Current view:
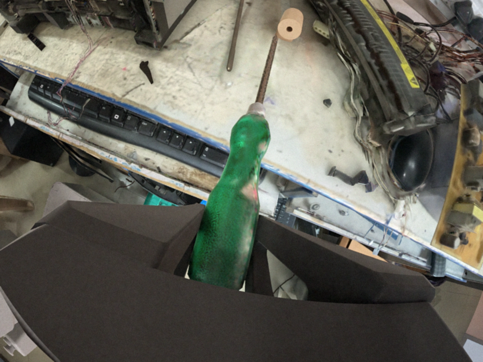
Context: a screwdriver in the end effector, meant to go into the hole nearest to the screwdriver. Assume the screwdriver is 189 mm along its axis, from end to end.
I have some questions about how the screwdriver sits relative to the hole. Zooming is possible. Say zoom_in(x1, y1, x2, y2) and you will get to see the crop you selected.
zoom_in(230, 0, 330, 100)
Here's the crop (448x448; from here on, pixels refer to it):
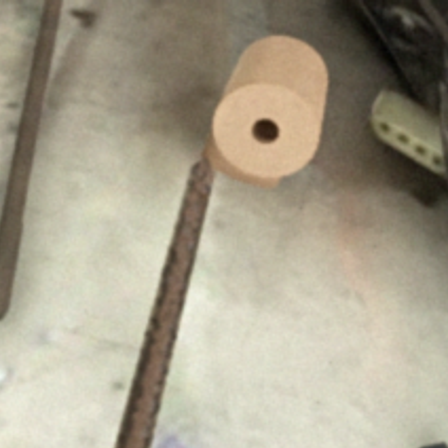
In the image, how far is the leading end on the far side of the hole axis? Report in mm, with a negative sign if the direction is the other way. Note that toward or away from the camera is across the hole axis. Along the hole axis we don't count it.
+3
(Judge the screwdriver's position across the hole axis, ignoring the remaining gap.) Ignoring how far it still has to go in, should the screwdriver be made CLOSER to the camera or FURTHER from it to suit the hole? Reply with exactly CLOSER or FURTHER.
CLOSER
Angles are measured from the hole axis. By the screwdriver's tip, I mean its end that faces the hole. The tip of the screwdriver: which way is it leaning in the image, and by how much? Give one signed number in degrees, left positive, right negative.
4°
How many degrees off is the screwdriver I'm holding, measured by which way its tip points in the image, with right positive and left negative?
-4°
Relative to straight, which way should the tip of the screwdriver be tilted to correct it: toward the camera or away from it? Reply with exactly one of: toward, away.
away
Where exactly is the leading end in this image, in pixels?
(205,160)
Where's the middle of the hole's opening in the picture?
(265,131)
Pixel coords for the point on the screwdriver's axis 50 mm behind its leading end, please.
(170,301)
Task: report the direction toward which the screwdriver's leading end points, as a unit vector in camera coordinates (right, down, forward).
[0.21, -0.89, 0.41]
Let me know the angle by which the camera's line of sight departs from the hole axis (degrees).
19 deg
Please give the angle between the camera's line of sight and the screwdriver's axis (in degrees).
28 deg
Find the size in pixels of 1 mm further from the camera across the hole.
4.3
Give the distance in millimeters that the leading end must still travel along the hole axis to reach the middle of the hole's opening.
20 mm
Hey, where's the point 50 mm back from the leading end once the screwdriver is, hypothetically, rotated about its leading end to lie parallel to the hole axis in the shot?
(158,270)
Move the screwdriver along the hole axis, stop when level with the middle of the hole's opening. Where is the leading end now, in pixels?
(218,129)
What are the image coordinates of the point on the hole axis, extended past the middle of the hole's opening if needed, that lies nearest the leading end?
(256,162)
